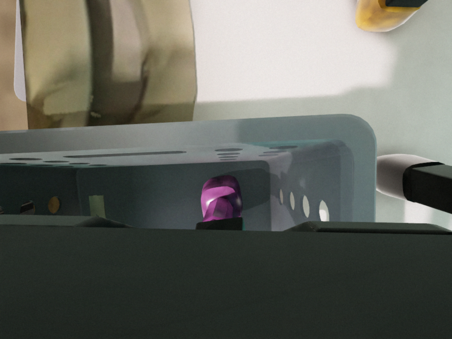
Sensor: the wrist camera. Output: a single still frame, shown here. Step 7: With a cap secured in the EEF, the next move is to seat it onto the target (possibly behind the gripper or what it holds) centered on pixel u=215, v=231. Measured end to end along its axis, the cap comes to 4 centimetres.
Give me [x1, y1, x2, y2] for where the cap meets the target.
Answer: [170, 180, 280, 290]
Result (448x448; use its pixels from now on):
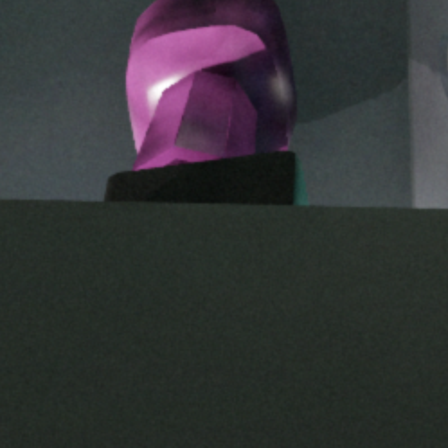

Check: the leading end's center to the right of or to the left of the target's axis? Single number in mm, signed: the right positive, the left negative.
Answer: 4.1

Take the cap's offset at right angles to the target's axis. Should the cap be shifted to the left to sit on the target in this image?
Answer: Yes

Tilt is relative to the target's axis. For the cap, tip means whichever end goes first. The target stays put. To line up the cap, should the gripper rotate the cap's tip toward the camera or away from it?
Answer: Rotate the tip 9.5° away from the camera.

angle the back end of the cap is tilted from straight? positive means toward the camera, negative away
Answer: -9.5°

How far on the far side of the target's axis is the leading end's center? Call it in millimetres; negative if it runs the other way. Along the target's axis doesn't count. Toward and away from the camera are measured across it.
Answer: -2.4

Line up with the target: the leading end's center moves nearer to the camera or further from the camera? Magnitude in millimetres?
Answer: 2.4 mm further

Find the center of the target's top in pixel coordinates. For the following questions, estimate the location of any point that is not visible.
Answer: (185, 210)

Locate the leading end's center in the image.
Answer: (217, 248)

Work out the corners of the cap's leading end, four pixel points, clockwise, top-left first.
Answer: (103, 174), (299, 148), (328, 320), (140, 342)

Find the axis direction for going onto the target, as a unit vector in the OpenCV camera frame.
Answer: [0.04, -0.13, 0.99]

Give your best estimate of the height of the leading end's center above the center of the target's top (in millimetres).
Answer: 15.5

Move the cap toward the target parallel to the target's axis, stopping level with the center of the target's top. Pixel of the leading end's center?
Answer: (224, 196)
